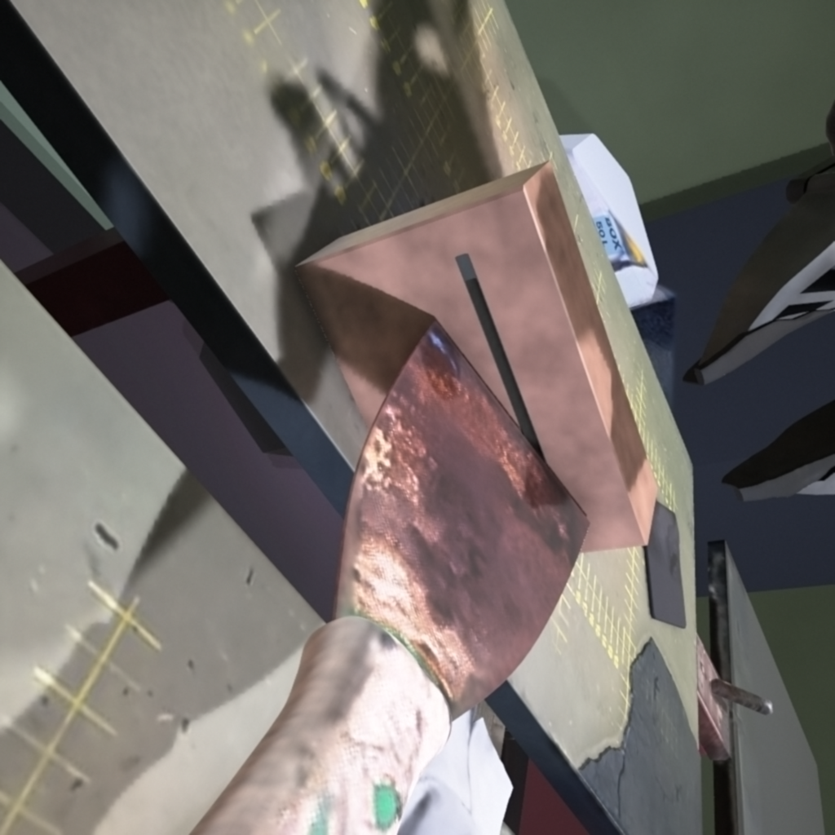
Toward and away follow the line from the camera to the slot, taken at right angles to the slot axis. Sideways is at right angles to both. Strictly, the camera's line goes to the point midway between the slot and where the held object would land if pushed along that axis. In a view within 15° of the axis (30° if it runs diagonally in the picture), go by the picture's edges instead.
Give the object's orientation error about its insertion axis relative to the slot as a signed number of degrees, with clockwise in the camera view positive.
-17°
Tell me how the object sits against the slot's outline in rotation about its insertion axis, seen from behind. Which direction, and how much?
Counterclockwise, 17 degrees
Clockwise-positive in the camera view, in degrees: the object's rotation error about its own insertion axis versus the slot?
-17°
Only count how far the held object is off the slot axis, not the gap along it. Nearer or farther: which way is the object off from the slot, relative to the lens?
Farther
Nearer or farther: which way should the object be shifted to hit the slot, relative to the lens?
Nearer
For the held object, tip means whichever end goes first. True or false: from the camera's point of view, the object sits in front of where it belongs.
False
